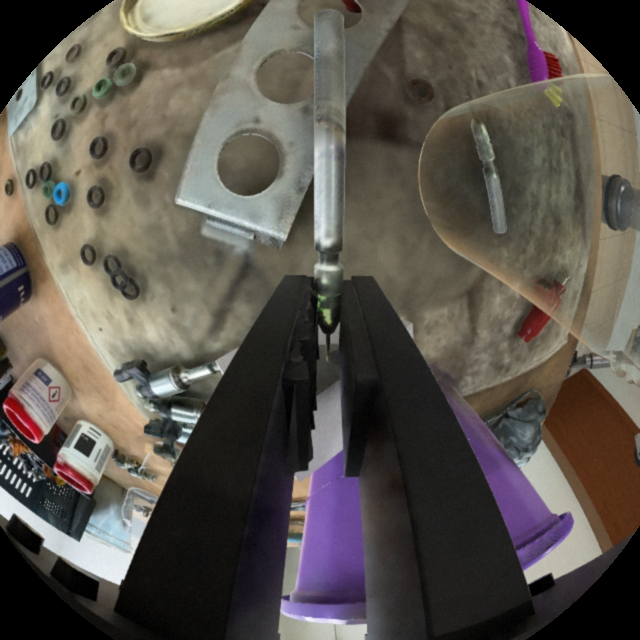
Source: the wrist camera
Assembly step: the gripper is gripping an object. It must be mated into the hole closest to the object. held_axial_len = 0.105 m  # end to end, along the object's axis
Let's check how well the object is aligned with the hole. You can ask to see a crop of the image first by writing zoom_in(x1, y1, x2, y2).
zoom_in(250, 280, 390, 420)
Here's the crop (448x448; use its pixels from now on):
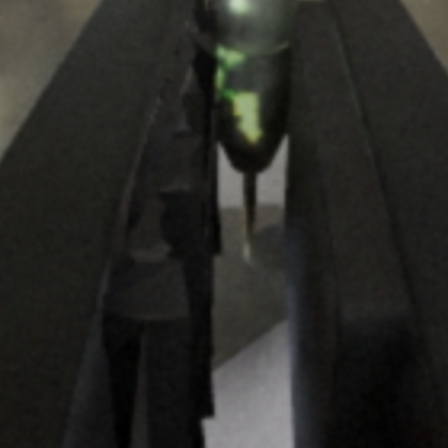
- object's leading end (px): [248, 260]
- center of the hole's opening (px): [278, 246]
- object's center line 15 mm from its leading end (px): [251, 136]
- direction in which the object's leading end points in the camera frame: [0.00, 0.86, 0.50]
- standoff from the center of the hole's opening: 3.0 mm
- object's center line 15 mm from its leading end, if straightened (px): [216, 139]
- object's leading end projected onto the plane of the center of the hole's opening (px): [254, 281]
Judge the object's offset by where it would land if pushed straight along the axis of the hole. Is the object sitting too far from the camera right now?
No
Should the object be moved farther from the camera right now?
Yes
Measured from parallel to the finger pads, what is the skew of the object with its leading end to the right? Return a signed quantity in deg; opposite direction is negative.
0.0
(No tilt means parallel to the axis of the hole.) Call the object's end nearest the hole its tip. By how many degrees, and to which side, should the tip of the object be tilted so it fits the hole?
12.5° to the right
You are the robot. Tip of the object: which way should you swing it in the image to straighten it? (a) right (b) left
a
